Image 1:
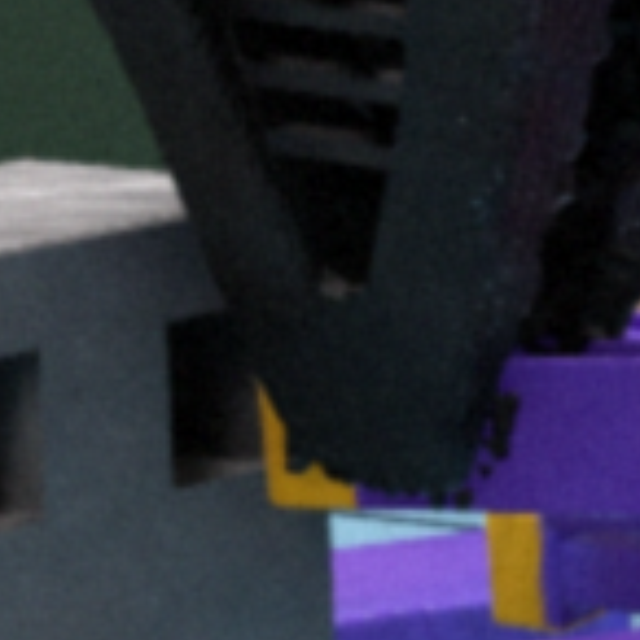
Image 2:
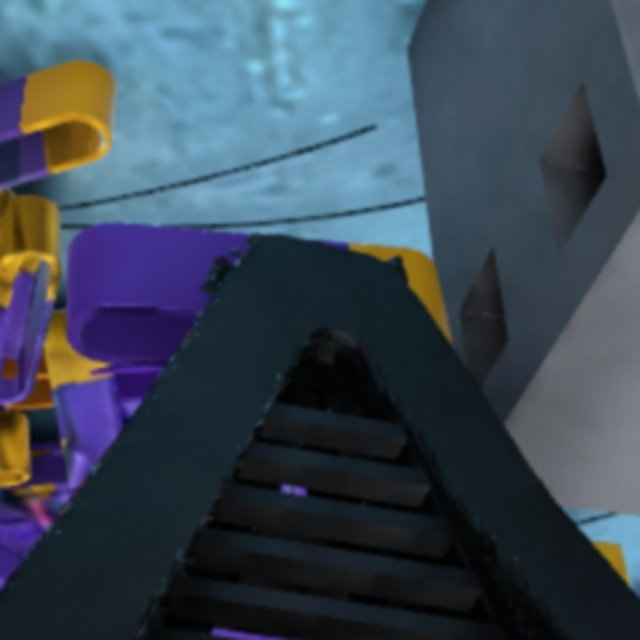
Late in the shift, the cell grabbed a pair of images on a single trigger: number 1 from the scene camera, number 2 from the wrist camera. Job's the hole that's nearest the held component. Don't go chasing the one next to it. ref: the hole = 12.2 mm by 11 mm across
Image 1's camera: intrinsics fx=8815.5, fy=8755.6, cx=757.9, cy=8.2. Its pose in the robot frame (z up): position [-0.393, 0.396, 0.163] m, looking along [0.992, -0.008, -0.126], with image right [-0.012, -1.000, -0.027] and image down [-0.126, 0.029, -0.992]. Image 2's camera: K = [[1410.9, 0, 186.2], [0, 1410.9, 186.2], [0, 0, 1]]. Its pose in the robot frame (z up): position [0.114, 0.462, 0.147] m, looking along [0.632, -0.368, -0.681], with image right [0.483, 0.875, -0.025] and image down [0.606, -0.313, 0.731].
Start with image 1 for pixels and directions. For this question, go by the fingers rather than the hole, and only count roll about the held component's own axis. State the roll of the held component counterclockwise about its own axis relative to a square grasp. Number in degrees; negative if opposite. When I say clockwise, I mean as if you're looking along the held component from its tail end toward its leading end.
-0.1
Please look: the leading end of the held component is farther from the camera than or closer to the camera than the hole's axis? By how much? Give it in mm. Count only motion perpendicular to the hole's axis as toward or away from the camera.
Farther, 3 mm
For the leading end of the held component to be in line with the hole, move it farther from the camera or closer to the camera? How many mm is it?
Closer, 3 mm
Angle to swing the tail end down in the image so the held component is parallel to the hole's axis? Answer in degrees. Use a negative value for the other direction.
3.9
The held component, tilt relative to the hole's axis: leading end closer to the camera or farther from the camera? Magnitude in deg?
Farther, 1.1 degrees
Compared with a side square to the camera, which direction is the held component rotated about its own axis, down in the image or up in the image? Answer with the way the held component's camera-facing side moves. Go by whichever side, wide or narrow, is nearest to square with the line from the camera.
Down
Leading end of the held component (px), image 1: (279, 419)
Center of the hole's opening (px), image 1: (221, 394)
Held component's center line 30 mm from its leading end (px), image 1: (597, 427)
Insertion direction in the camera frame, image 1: [-0.78, -0.06, 0.63]
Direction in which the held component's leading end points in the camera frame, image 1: [-0.77, 0.01, 0.64]
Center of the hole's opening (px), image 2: (482, 324)
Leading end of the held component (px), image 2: (442, 319)
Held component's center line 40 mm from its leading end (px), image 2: (68, 288)
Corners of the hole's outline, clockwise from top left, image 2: (493, 246), (508, 340), (471, 402), (459, 310)
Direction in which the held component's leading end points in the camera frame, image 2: [0.98, 0.09, 0.17]
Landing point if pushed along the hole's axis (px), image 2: (473, 323)
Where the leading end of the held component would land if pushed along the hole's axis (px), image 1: (245, 415)
